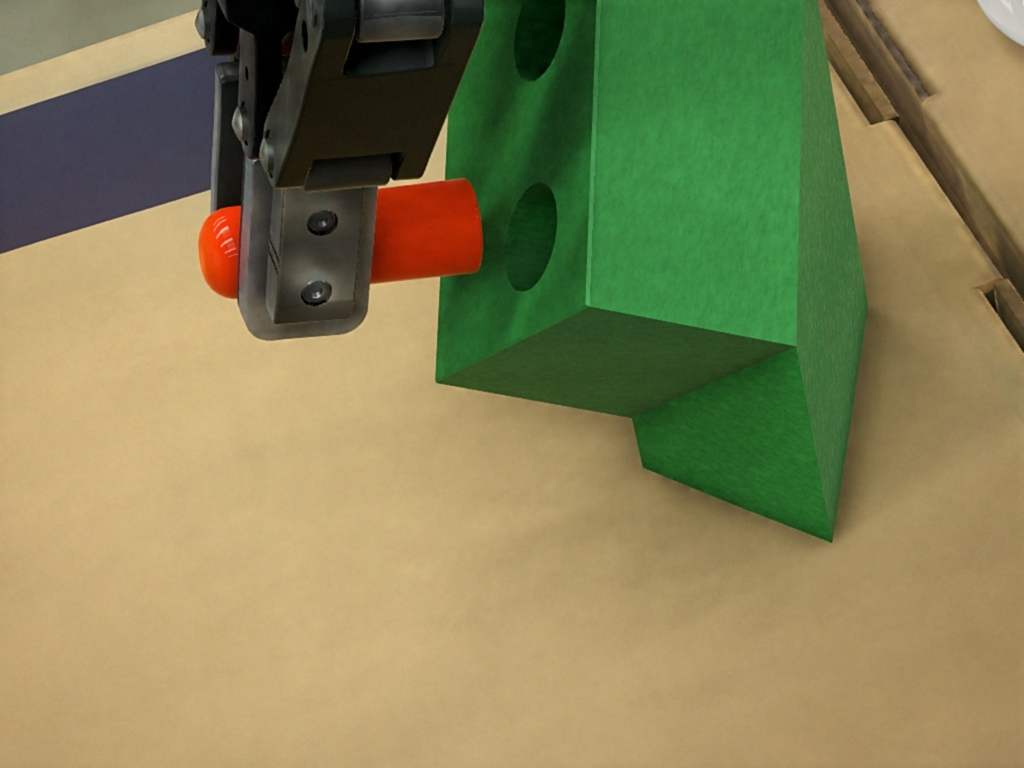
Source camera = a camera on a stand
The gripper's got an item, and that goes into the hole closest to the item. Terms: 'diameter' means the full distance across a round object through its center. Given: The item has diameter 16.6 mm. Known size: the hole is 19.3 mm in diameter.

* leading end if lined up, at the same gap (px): [489, 229]
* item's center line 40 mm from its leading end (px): [246, 251]
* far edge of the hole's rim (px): [507, 232]
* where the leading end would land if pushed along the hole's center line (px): [512, 233]
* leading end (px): [471, 225]

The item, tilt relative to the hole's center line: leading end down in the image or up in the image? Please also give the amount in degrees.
up, 18 degrees

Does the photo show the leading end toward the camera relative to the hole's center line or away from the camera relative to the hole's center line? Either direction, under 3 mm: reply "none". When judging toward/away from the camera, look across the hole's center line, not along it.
away

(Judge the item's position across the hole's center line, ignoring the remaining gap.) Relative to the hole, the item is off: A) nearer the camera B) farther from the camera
B
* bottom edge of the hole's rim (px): [519, 292]

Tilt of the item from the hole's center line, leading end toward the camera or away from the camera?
toward

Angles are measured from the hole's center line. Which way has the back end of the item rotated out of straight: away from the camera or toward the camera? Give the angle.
Away from the camera, 11°
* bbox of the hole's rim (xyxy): [505, 182, 557, 291]
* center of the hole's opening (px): [530, 237]
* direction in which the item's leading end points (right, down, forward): [0.96, -0.12, 0.23]
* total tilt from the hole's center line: 21 degrees
